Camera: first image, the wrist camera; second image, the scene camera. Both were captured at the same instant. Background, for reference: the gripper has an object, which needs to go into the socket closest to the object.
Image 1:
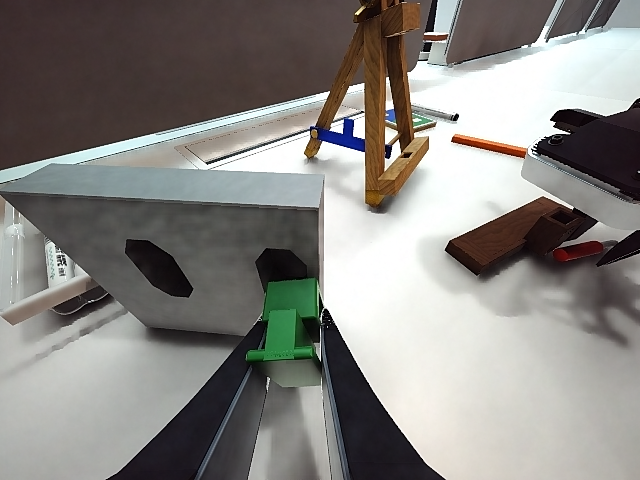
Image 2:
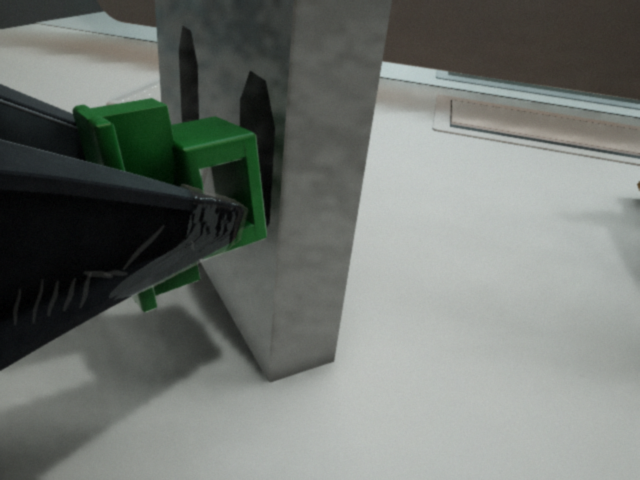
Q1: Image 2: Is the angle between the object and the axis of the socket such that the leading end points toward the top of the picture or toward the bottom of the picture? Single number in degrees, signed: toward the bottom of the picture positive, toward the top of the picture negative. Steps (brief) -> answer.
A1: Leading end at (243, 176)
10 mm back along its center line: (207, 186)
If it were straight, that would be at (205, 181)
The difference has a component of 5.2 px toward the bottom of the picture
At about 4.08 px/mm, that's 5.2 / 4.08 = 1.3 mm
Its rear end leans asin(1.3 / 10) = 7° that way, so its leading end points toward the top of the picture
Final answer: -7
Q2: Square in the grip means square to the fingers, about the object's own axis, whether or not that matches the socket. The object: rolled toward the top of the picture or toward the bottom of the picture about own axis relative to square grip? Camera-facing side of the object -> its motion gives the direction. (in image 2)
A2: Up
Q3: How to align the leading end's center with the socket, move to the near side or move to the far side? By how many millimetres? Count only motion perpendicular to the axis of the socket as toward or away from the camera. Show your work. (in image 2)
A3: Image 2: leading end at (243, 176), socket at (254, 160)
Image 1: leading end at (298, 294), socket at (283, 281)
Let g be the gap along the axis, d the offset away from image 2's camera, and s the offset downward in image 2
s ≈ 3.8 mm
In image 2 it looks 3.3 mm out along the axis: 0.93 g + 0.36 d - 0.01 s = 3.3
In image 1 it looks 7.9 mm across the axis (right is positive): -0.77 d + 0.64 s = 7.9
Solving: g = 6.3 mm, d = -7.1 mm
Final answer: Far side, 7.1 mm
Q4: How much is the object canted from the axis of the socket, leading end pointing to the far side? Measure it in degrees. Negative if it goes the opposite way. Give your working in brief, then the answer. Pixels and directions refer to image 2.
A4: Leading end at (243, 176)
10 mm back along its center line: (207, 186)
If it were straight, that would be at (205, 181)
The difference has a component of 0.7 px to the near side
At about 1.1 px/mm, that's 0.7 / 1.1 = 0.6 mm
Its rear end leans asin(0.6 / 10) = 3° that way, so its leading end points to the far side
Final answer: +3
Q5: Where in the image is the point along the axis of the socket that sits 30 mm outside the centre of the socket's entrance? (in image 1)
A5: (268, 342)
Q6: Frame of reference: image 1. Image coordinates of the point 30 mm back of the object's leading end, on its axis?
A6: (294, 364)
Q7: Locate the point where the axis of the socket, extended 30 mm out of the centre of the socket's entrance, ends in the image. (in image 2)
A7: (141, 172)
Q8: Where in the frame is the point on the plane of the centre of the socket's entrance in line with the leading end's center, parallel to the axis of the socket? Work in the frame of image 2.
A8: (266, 173)
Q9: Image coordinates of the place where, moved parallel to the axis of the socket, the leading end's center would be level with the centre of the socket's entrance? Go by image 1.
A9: (300, 283)
